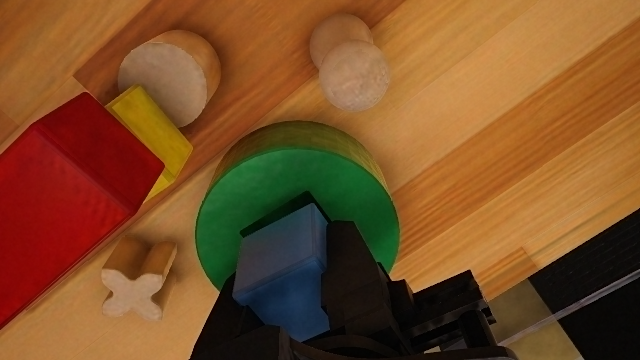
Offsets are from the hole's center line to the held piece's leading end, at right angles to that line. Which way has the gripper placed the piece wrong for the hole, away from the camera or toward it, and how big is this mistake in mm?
Toward the camera, 6 mm.

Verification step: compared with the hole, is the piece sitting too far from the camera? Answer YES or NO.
NO

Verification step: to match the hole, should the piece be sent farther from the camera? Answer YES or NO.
YES

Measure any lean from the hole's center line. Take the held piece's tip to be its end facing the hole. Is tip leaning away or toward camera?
toward

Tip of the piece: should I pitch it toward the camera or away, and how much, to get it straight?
Away, 5°

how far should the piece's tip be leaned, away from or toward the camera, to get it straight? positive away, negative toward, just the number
+5°

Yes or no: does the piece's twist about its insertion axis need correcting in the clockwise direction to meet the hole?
No

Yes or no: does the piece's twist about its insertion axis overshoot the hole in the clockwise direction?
Yes

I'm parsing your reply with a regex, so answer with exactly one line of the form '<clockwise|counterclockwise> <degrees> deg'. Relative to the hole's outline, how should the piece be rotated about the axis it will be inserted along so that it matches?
counterclockwise 3 deg

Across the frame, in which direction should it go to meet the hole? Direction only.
left

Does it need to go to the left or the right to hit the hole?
left
